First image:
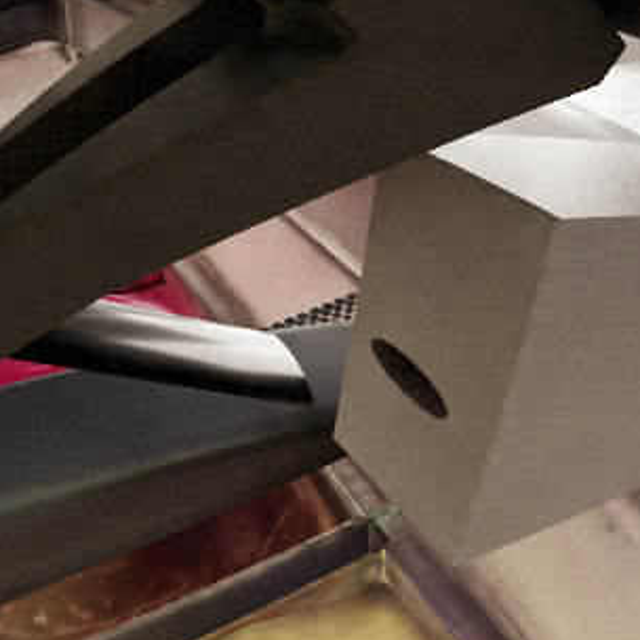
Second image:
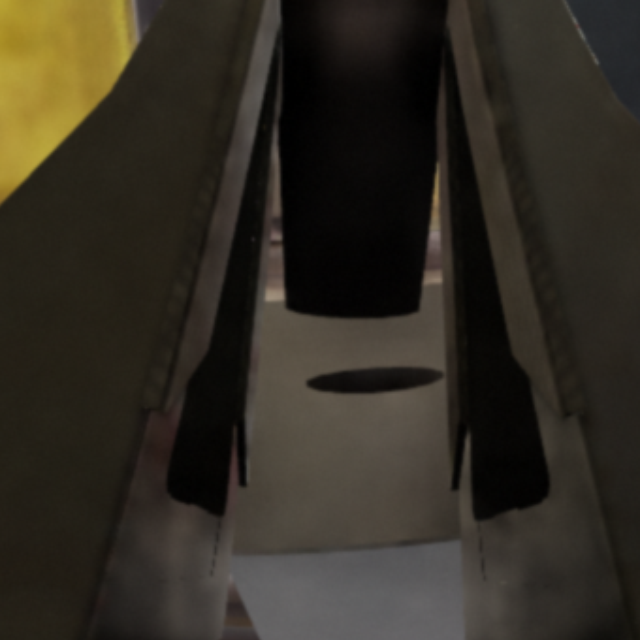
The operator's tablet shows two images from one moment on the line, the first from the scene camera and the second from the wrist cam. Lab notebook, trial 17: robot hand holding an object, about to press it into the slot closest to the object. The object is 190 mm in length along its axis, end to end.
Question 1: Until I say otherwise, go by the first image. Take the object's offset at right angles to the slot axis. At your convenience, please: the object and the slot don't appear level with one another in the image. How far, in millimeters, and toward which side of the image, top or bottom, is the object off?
Toward the top, 4.2 mm

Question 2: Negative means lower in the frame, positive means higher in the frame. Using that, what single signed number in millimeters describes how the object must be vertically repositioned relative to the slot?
-4.2 mm

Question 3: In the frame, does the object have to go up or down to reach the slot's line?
It has to go down in the frame.

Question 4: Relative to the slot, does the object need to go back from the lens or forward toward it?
Back from the lens, 3.5 mm.

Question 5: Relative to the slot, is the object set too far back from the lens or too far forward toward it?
Too far forward toward the lens, 3.5 mm.

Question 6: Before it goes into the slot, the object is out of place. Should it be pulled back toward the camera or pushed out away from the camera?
Pushed out

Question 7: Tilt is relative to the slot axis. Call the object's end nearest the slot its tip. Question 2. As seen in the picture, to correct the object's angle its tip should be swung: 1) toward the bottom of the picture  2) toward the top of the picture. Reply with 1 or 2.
2

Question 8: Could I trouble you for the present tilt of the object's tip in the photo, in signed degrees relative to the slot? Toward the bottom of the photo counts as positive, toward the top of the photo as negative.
+19°

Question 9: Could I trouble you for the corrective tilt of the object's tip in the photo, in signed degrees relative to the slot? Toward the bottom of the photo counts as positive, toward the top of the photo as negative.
-19°

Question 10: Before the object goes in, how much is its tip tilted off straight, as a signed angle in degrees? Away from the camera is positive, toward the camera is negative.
+3°
